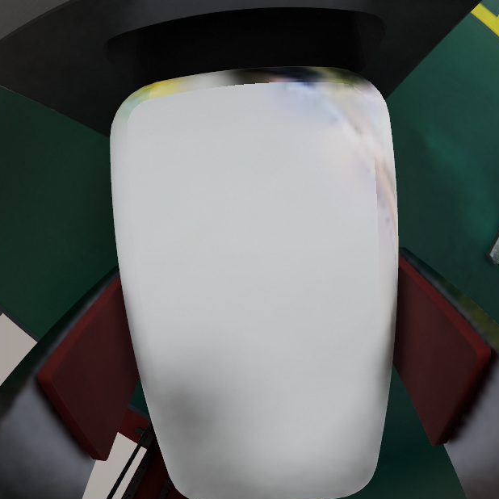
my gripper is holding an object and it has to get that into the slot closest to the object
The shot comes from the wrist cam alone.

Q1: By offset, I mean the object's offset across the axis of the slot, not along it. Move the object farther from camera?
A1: No

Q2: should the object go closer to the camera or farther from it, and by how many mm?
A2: closer to the camera, 5.3 mm

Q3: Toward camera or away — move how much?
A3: 5.3 mm toward the camera.
